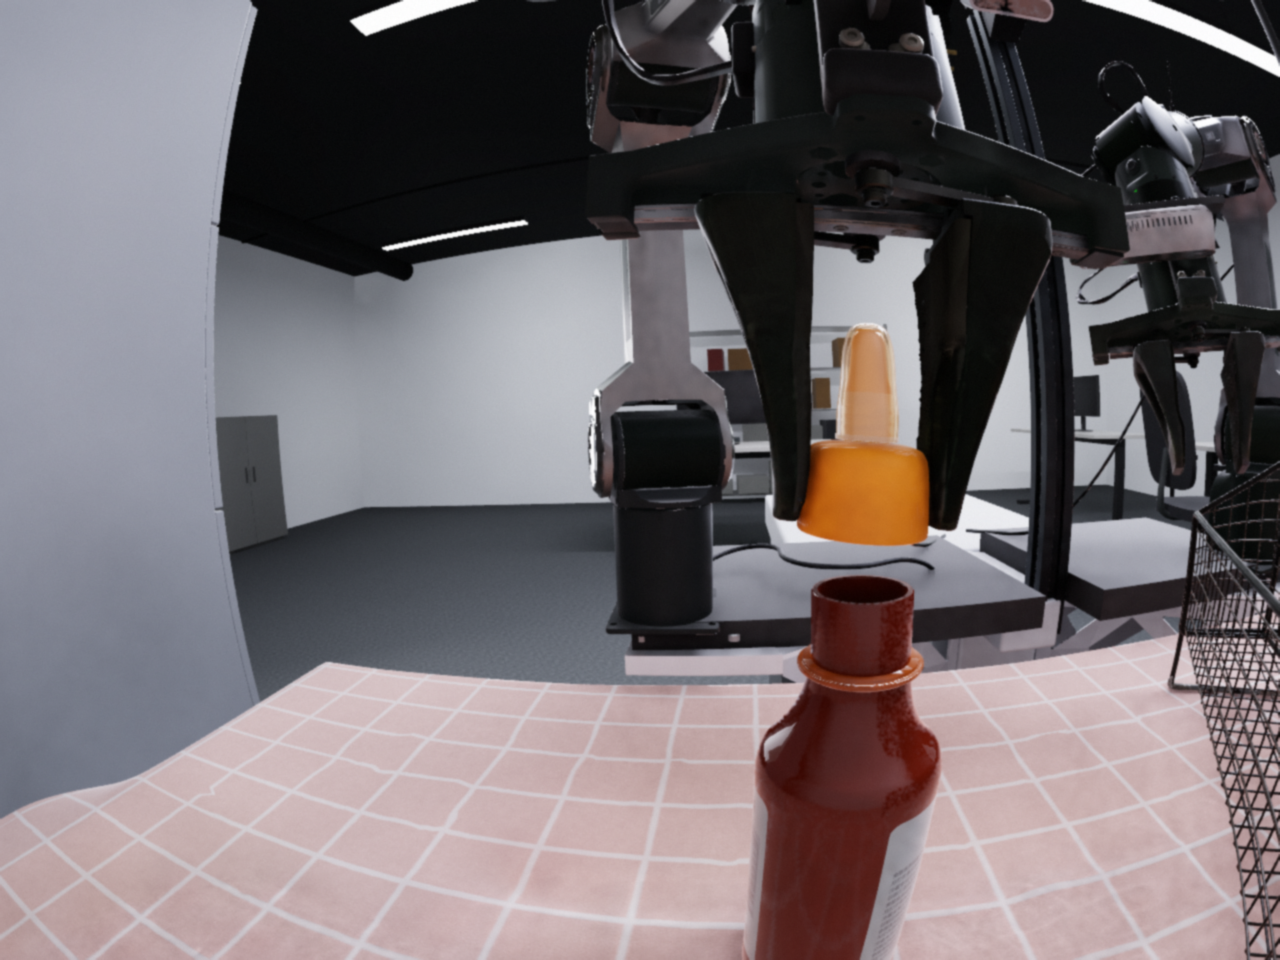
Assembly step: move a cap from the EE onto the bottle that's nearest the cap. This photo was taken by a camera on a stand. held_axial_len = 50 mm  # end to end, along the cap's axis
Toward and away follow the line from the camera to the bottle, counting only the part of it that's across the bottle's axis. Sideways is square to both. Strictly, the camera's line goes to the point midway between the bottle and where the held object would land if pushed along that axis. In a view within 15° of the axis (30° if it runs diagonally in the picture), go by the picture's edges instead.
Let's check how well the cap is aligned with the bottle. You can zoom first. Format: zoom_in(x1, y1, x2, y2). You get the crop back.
zoom_in(690, 230, 1120, 660)
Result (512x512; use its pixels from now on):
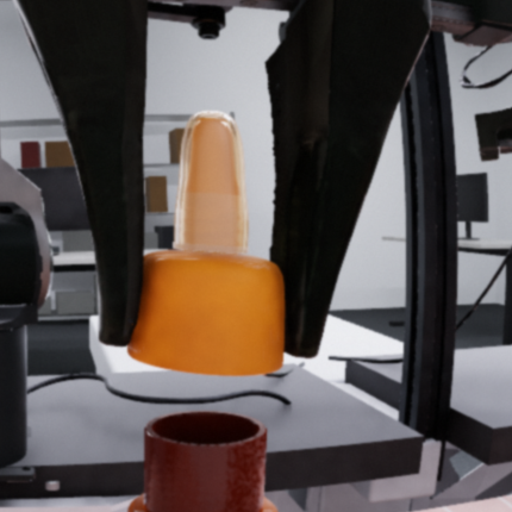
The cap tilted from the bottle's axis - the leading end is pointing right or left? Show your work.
Leading end at (204, 359)
30 mm back along its center line: (214, 209)
If it were straight, that would be at (203, 209)
The difference has a component of 11.8 px right
At about 4.95 px/mm, that's 11.8 / 4.95 = 2.4 mm
Its tail end leans asin(2.4 / 30) = 5° that way, so its leading end points left
Answer: Left
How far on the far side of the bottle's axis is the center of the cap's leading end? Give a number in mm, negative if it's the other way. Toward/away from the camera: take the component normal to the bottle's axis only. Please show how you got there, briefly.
Leading end at (204, 359), bottle at (205, 426)
Gap along the axis ≈ 12.6 mm
Pushed straight on, it lands at (203, 419)
Its miss has a component of 7.5 px farther from the camera
Scale that way ≈ 1.42 px/mm
Offset = 7.5 / 1.42 = 5.3 mm
Answer: +5.3
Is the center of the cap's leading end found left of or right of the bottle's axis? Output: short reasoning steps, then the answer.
Leading end at (204, 359), bottle at (205, 426)
Gap along the axis ≈ 12.6 mm
Pushed straight on, it lands at (203, 419)
Its miss has a component of 3.0 px left
Scale that way ≈ 4.86 px/mm
Offset = 3.0 / 4.86 = 0.6 mm
Answer: Left
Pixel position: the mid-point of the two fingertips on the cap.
(205, 342)
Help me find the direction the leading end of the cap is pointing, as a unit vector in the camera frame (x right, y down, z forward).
[-0.03, 0.99, 0.11]
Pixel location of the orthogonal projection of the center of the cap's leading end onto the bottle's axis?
(207, 365)
